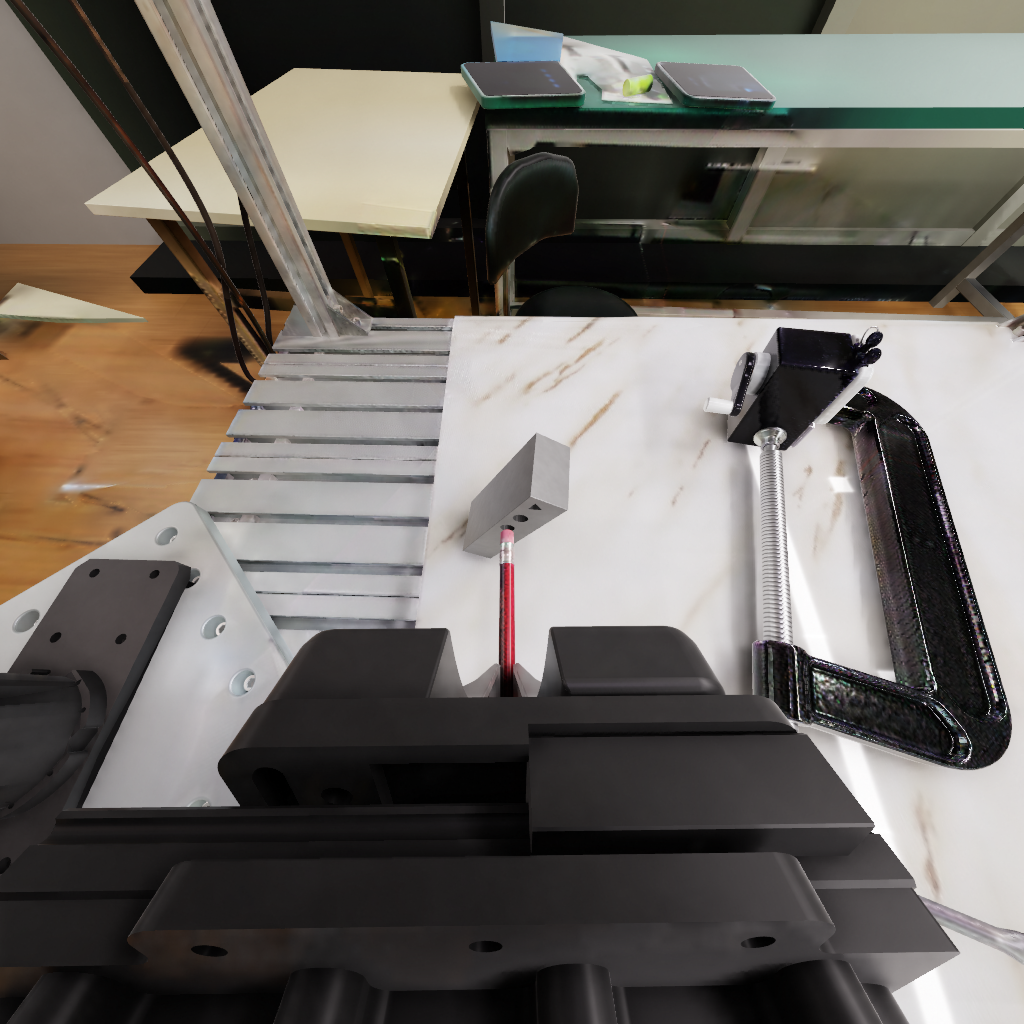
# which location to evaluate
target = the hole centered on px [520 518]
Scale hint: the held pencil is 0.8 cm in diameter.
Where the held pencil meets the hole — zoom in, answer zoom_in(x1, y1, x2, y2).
zoom_in(450, 480, 560, 590)
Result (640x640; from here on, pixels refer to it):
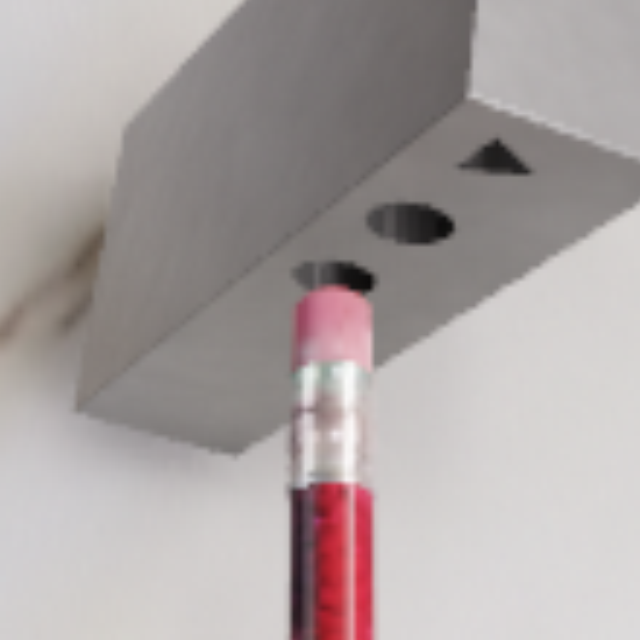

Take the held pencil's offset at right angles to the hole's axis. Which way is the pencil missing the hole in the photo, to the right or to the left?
It's missing it to the left.

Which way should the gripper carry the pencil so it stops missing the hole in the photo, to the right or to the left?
It should carry it to the right.

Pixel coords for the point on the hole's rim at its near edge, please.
[412, 203]

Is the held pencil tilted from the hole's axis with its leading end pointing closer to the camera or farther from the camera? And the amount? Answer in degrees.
3 deg farther

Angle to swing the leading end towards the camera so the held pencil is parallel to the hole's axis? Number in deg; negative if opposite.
3

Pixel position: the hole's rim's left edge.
[364, 218]

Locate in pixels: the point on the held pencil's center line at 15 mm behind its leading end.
[332, 451]

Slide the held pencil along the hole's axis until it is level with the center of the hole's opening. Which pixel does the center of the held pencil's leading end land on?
[345, 198]

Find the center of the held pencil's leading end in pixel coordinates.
[332, 301]

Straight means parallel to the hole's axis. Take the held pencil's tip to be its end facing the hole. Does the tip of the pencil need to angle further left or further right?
Further right

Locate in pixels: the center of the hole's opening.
[409, 223]

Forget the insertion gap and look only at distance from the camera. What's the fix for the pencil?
Move it away from the camera.

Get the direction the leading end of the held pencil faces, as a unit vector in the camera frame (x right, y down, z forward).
[-0.01, -0.86, 0.50]

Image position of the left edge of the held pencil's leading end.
[293, 300]

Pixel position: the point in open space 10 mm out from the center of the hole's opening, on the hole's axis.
[399, 317]
